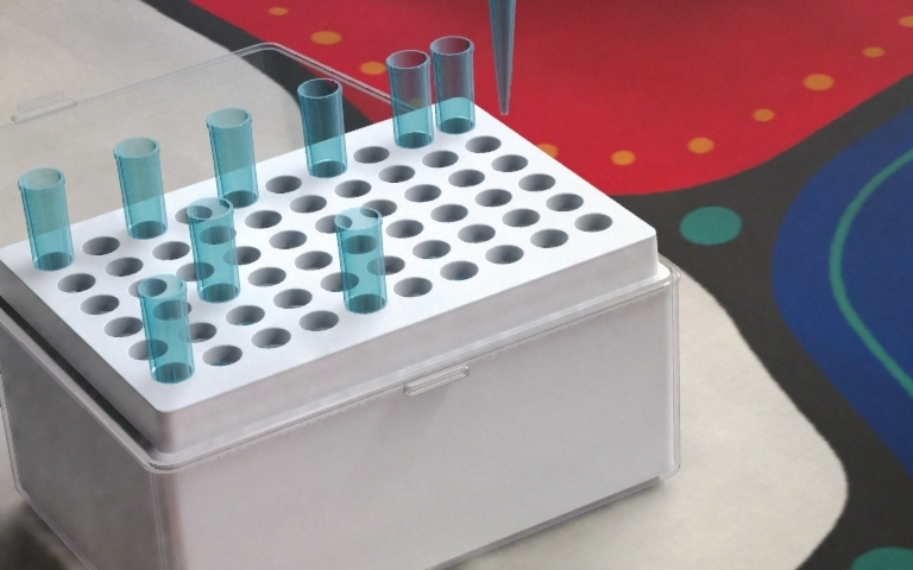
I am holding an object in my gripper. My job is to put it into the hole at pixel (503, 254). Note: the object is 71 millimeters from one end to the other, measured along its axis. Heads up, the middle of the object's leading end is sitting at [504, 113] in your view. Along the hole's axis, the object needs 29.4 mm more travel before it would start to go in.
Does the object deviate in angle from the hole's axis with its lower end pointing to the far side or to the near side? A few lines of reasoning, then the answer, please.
If it were straight, the object would be seen about 63° from end-on
It's seen about 65° from end-on
Its tail end leans 65 - 63 = 2° to the far side, so its lower end points to the near side
=> Near side
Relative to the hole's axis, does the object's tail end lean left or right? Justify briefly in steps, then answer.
Lower end at [504, 113]
20 mm back along its center line: [502, 18]
If it were straight, that would be at [498, 20]
The difference has a component of 4.0 px right
At about 5.23 px/mm, that's 4.0 / 5.23 = 0.8 mm
Its tail end leans asin(0.8 / 20) = 2° that way, so its lower end points left
=> Right
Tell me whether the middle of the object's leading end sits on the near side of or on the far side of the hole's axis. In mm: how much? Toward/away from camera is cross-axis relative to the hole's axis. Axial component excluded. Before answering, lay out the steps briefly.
Lower end at [504, 113], hole at [503, 254]
Gap along the axis ≈ 29.4 mm
Pushed straight in, it lands at [512, 244]
Its miss has a component of 8.8 px to the far side
Scale that way ≈ 2.49 px/mm
Offset = 8.8 / 2.49 = 3.5 mm
=> Far side, 3.5 mm
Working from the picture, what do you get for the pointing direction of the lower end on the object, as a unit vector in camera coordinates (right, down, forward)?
[0.03, 0.89, 0.46]
